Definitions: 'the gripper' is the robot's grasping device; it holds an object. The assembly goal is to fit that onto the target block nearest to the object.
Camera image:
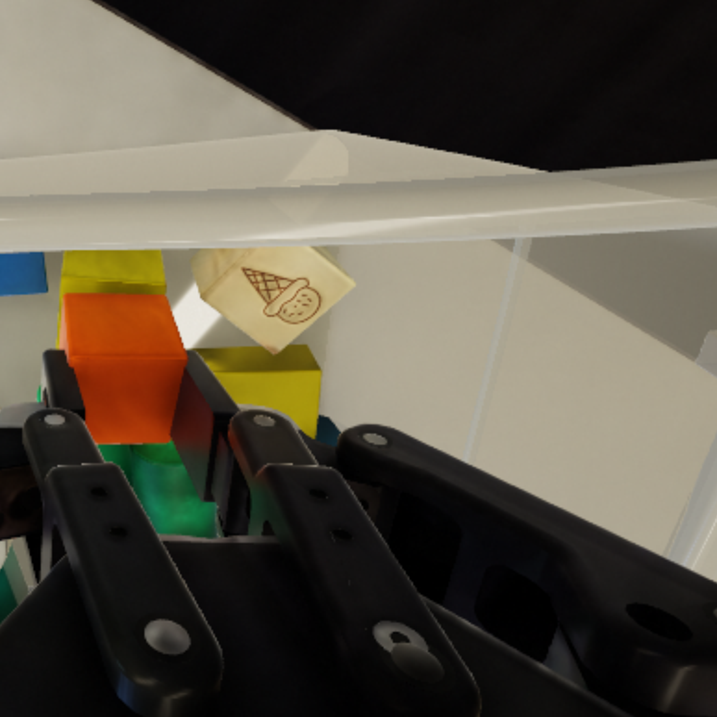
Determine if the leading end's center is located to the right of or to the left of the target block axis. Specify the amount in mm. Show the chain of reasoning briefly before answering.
Leading end at [109, 335], target block at [109, 326]
Gap along the axis ≈ 5.5 mm
Pushed straight on, it lands at [109, 326]
Its miss has a component of 0.2 px to the left
Scale that way ≈ 3.44 px/mm
Offset = 0.2 / 3.44 = 0.1 mm
Final answer: 0.1 mm left

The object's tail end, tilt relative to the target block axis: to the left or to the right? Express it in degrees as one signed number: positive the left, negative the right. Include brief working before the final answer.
Leading end at [109, 335]
20 mm back along its center line: [120, 381]
If it were straight, that would be at [109, 373]
The difference has a component of 11.7 px to the right
At about 3.89 px/mm, that's 11.7 / 3.89 = 3.0 mm
Its tail end leans asin(3.0 / 20) = 9° that way, so its leading end points to the left
Final answer: -9

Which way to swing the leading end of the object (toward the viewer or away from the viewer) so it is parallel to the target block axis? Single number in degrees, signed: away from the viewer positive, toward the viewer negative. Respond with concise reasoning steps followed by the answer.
If it were straight, the object would be seen about 29° from end-on
It's seen about 38° from end-on
Its tail end leans 38 - 29 = 9° away from the viewer, so its leading end points toward the viewer
Final answer: 9
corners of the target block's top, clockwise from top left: [59, 276], [168, 284], [156, 373], [54, 365]
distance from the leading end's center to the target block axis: 0.1 mm
